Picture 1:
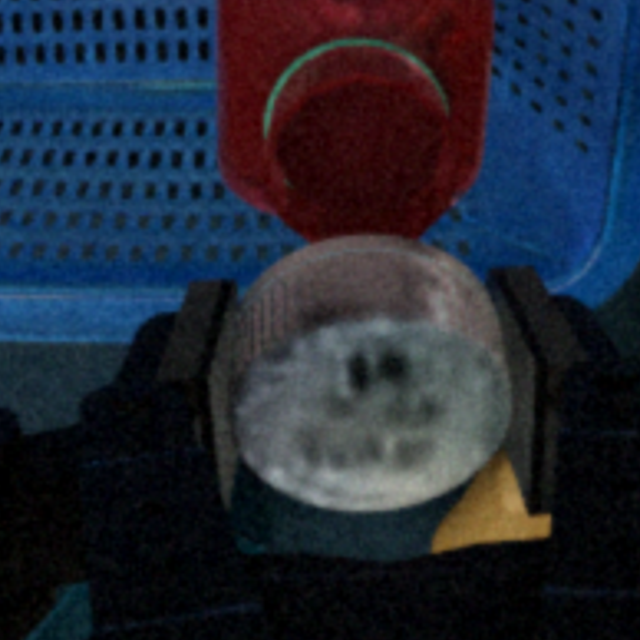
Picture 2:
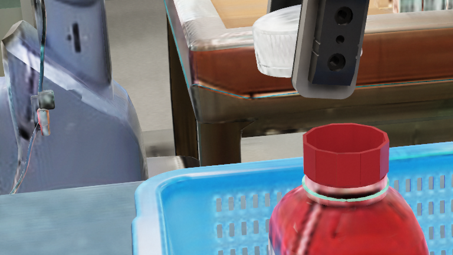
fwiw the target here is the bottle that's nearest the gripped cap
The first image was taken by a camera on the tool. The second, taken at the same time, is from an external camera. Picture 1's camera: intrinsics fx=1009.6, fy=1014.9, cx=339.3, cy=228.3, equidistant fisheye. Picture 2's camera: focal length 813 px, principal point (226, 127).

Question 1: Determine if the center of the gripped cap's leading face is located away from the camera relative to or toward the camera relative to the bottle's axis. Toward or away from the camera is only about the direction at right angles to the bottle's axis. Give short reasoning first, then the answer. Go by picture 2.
Picture 2: leading end at (309, 58), bottle at (345, 137)
Picture 1: leading end at (364, 344), bottle at (362, 168)
Let g be the gap along the axis, d the offset away from picture 2's camera, and s the offset to the right in picture 2
s ≈ -13.6 mm
In picture 2 it looks 30.1 mm out along the axis: 0.93 g + 0.36 d + 0.01 s = 30.1
In picture 1 it looks -3.0 mm across the axis (right is positive): -0.92 d + 0.39 s = -3.0
Solving: g = 33.5 mm, d = -2.5 mm
Answer: Toward

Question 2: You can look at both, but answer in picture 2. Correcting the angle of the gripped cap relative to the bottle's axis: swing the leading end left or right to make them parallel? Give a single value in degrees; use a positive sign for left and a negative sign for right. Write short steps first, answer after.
Leading end at (309, 58)
10 mm back along its center line: (305, 33)
If it were straight, that would be at (309, 32)
The difference has a component of 3.5 px left
At about 2.67 px/mm, that's 3.5 / 2.67 = 1.3 mm
Its back end leans asin(1.3 / 10) = 7° that way, so its leading end points right
Answer: +7

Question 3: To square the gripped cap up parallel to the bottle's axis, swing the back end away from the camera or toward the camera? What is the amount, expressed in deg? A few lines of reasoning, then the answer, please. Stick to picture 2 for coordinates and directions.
If it were straight, the gripped cap would be seen about 74° from end-on
It's seen about 72° from end-on
Its back end leans 74 - 72 = 2° toward the camera, so its leading end points away from the camera
Answer: Away, 2 degrees
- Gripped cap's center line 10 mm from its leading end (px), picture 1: (368, 391)
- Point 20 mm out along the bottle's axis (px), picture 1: (369, 220)
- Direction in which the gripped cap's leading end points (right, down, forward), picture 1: [-0.04, -0.57, 0.82]
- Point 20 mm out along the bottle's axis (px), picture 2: (345, 89)
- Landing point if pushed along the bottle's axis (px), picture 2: (310, 140)
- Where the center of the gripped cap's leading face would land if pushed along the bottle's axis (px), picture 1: (354, 240)

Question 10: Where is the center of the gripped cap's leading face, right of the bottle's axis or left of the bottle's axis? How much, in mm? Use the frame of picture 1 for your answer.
Left, 2.7 mm

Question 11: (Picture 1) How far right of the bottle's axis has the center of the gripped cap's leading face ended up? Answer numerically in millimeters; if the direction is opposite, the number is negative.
-2.7
